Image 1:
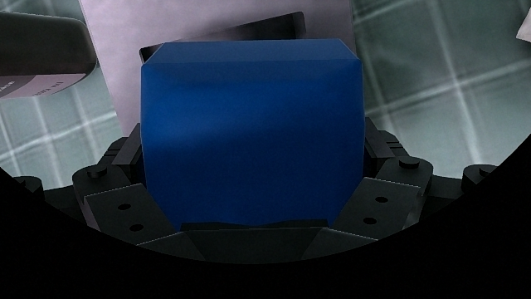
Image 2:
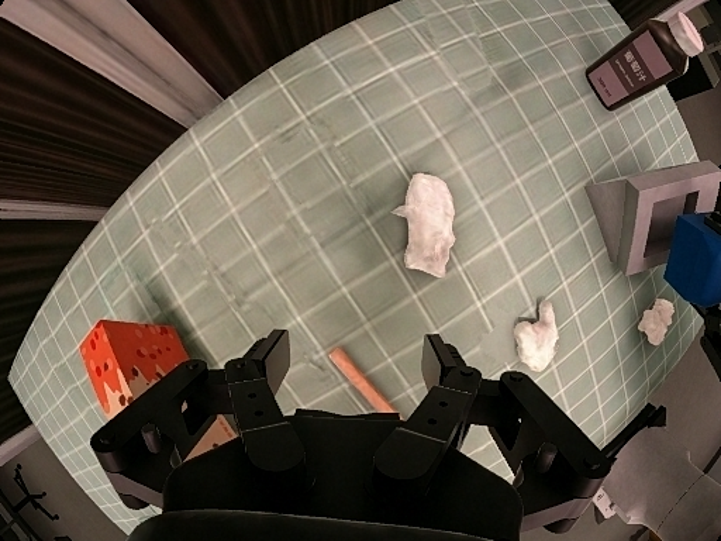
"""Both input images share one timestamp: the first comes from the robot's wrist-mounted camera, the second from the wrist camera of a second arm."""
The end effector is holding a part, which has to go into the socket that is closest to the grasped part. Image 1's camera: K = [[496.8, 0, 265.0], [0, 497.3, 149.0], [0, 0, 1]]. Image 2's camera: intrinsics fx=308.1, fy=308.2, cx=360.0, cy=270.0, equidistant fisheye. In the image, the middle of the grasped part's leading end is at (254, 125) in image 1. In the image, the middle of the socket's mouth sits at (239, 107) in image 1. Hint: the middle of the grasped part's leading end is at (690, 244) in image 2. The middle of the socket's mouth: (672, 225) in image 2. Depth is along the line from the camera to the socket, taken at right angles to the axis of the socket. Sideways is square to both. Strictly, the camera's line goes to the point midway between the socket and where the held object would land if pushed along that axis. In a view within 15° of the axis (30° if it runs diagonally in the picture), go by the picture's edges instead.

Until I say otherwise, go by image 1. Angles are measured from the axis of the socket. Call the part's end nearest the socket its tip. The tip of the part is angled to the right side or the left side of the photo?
It is angled to the right side.
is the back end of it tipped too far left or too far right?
left
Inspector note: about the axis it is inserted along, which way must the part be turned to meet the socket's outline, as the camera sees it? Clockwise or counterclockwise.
counterclockwise
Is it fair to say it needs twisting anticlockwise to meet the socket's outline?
Yes
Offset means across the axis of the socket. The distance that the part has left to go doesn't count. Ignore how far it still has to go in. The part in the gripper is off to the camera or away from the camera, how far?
To the camera, 2.7 mm.
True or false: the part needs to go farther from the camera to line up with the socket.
True
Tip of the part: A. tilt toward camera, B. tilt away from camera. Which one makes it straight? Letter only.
A
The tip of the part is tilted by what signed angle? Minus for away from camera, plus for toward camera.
-7°
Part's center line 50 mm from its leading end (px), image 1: (254, 184)
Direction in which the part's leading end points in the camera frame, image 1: [-0.02, -0.37, 0.93]
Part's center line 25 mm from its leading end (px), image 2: (706, 258)
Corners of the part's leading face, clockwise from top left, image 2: (677, 215), (714, 211), (700, 269), (662, 278)
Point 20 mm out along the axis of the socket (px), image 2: (682, 237)
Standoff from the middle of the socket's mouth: 30.8 mm
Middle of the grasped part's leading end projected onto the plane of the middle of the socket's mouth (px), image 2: (673, 224)
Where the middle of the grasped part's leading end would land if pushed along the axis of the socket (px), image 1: (239, 101)
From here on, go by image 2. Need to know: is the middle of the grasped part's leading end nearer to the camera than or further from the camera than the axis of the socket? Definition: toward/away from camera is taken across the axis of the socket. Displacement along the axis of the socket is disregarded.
Further
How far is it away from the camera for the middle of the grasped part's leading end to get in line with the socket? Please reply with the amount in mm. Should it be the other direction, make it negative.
-2.5
